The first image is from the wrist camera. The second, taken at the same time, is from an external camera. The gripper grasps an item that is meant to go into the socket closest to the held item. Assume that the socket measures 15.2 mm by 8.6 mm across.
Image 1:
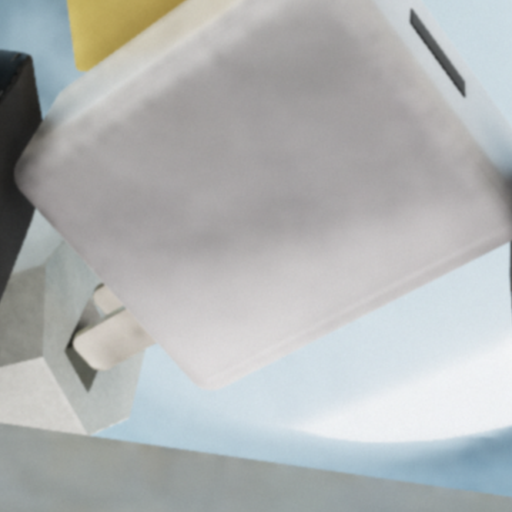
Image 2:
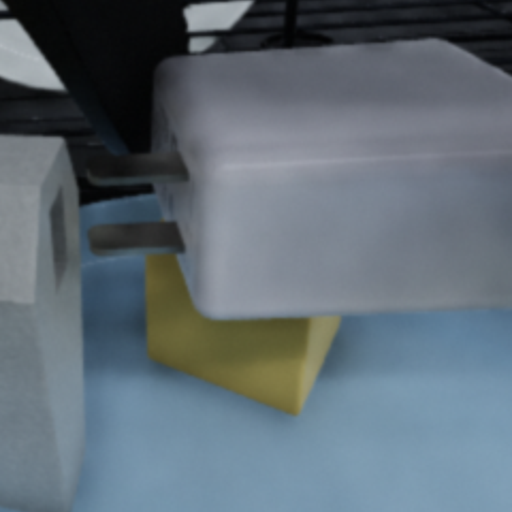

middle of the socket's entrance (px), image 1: [89, 344]
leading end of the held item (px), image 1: [93, 331]
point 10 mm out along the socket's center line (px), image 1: [144, 330]
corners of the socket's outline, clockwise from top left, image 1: [89, 296], [111, 337], [88, 393], [64, 351]
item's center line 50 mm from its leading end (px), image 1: [366, 174]
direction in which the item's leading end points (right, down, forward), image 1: [-0.74, 0.45, 0.50]
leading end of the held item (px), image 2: [88, 207]
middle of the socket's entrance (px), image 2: [59, 239]
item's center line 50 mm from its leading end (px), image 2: [424, 190]
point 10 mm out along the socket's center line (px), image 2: [124, 244]
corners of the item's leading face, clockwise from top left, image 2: [85, 156], [89, 178], [91, 257], [87, 232]
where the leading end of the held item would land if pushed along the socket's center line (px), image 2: [63, 205]
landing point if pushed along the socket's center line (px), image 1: [71, 337]
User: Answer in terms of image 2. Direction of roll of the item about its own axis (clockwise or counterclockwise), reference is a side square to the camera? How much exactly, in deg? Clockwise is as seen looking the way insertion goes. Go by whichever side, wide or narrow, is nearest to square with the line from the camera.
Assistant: counterclockwise, 31.3 degrees
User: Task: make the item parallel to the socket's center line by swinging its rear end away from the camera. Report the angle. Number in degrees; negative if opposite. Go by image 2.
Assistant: -13.3
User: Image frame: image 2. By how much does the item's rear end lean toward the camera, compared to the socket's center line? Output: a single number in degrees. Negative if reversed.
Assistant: -13.3
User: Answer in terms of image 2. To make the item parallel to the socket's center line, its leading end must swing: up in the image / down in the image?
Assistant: up
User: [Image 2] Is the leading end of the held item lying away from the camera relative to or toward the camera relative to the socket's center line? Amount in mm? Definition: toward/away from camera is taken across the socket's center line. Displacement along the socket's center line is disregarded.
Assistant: away, 1.5 mm
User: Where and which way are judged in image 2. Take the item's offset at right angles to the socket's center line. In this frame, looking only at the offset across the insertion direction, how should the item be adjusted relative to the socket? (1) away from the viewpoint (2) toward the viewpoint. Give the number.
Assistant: 2
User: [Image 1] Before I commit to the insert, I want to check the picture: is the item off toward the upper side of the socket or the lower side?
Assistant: It's off toward the upper side in the picture.
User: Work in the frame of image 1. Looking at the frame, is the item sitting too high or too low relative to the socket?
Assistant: Too high
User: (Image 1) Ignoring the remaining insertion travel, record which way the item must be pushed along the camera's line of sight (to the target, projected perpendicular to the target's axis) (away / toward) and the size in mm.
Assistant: Away, 5.2 mm
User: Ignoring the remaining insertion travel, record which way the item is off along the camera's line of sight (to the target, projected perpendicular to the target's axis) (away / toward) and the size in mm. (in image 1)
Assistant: Toward, 5.2 mm
